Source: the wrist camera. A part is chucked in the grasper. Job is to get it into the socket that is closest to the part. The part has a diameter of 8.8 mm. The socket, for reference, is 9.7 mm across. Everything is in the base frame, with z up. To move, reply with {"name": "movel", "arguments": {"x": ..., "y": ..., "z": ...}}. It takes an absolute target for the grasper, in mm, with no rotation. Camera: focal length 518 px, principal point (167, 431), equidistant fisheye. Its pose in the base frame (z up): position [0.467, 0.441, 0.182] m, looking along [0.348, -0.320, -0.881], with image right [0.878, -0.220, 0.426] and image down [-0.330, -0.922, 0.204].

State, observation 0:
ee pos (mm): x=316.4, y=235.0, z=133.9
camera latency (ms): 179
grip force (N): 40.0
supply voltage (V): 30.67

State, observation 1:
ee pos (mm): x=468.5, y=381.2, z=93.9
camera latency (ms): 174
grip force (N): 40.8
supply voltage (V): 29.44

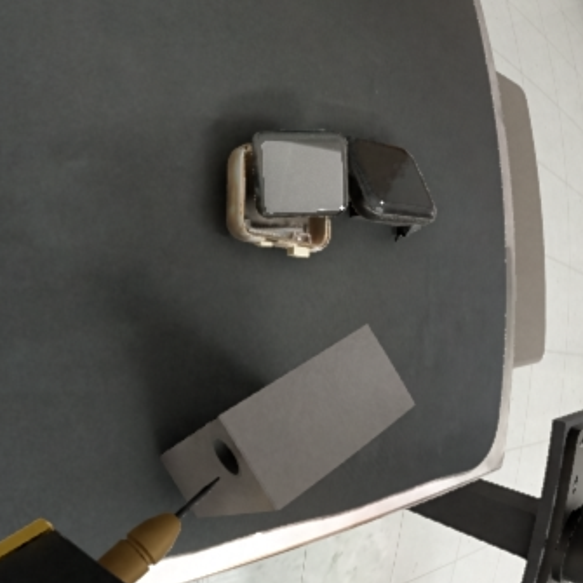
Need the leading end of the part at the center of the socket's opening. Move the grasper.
{"name": "movel", "arguments": {"x": 473.0, "y": 383.5, "z": 90.1}}
